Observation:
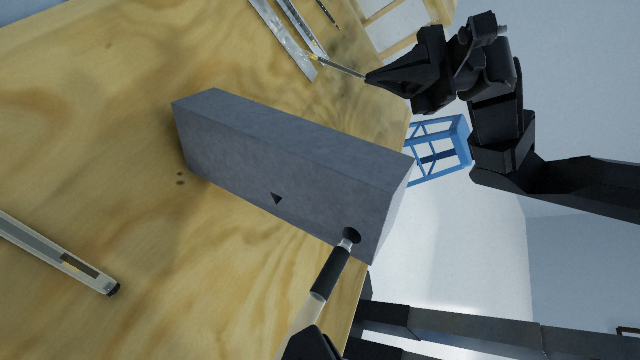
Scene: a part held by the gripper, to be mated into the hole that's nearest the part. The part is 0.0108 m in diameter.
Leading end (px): (347, 241)
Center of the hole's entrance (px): (351, 235)
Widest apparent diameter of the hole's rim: 22 px
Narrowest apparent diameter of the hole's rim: 14 px
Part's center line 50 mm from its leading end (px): (305, 320)
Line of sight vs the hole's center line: 50.1°
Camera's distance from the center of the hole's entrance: 17.2 cm
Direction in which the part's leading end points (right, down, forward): [0.48, -0.66, 0.59]
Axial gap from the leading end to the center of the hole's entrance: 1.3 mm
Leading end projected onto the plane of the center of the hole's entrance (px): (348, 240)

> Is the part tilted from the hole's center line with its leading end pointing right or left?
Left

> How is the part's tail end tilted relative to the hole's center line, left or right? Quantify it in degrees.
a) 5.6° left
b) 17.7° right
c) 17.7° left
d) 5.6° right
d

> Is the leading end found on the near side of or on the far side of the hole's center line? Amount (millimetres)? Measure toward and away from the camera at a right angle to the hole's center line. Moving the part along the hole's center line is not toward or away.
Far side, 5.6 mm

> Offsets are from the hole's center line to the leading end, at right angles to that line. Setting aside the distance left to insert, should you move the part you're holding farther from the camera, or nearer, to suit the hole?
Nearer

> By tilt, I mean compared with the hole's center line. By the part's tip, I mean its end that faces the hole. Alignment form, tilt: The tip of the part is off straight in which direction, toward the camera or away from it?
The tip is off straight by 9.9° toward the camera.

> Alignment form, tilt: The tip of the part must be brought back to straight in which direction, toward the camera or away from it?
The tip must be brought back 9.9° away from the camera.
